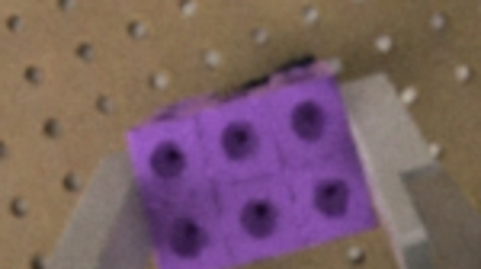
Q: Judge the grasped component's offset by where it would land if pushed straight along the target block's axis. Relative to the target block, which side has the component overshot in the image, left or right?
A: Left
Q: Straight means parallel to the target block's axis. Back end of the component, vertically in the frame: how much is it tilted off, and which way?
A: 3°, down
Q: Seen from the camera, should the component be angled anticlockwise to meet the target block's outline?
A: Yes
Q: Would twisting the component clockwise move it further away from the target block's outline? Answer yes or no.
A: Yes
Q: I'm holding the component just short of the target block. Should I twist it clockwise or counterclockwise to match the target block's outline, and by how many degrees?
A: Counterclockwise, 10 degrees.
